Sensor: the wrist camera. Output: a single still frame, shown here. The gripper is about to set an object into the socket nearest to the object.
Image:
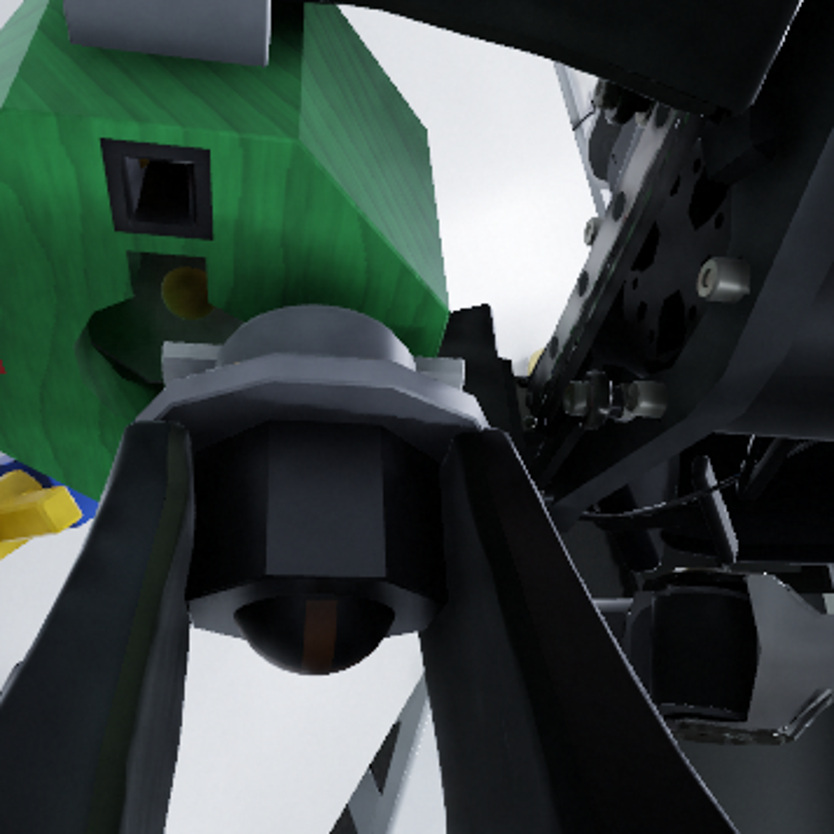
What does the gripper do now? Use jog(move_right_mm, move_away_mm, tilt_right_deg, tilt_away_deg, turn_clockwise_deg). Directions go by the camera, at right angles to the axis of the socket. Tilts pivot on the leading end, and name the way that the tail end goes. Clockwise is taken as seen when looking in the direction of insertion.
jog(-16.6, 8.8, -2, -10, 0)

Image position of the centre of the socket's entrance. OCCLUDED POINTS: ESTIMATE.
(179, 371)

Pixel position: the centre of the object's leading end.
(314, 359)

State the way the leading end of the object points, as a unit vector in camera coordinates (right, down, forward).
[-0.02, -0.92, 0.39]

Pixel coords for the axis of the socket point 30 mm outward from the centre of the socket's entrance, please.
(148, 575)

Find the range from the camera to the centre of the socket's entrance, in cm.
10.2 cm

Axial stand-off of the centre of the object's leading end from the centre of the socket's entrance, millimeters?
4 mm

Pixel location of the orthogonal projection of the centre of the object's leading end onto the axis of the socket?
(175, 393)

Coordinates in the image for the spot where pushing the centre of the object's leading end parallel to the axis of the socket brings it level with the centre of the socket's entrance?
(315, 337)
